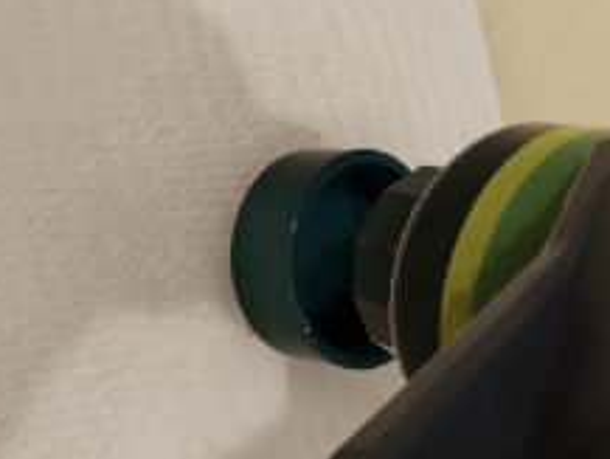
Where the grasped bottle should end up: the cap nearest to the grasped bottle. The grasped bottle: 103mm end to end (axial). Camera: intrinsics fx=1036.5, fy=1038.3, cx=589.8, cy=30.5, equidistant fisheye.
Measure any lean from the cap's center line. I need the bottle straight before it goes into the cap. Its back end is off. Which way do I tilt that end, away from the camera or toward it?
Away from the camera.
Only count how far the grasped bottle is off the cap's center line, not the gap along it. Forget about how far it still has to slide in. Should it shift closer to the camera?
No
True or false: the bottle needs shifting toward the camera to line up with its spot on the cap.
False
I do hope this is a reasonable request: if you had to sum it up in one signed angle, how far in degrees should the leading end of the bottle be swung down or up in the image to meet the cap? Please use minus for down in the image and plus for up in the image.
-7°
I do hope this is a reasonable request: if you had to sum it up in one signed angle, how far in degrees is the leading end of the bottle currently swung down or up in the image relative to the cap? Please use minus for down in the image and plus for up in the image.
+7°
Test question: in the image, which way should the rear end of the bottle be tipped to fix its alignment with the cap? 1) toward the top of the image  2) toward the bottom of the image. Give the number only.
1
